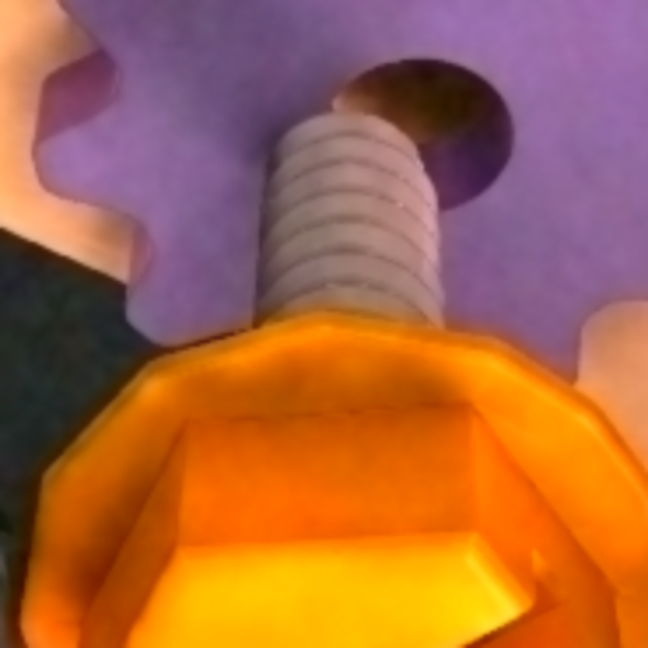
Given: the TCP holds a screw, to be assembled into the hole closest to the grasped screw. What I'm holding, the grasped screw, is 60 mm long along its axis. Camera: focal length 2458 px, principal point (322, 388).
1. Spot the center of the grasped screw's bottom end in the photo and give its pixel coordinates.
(344, 178)

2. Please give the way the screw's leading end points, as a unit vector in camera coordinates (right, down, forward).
[0.01, -0.52, 0.85]

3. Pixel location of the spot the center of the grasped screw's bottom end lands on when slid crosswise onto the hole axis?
(419, 177)

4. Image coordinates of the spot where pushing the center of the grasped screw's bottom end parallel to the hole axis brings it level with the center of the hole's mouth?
(343, 140)

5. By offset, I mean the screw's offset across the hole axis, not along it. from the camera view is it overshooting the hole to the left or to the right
to the left

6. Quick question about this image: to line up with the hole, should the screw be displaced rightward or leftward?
It should be displaced rightward.

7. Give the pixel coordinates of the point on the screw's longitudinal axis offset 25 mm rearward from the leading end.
(341, 367)

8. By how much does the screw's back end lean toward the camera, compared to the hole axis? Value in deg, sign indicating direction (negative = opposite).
+10

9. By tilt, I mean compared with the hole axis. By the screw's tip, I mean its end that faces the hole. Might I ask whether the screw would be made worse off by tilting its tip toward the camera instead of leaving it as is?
No

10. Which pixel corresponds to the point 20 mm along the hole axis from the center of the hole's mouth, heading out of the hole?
(427, 325)

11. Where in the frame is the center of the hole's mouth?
(417, 140)

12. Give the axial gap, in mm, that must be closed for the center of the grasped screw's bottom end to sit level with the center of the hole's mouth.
4 mm
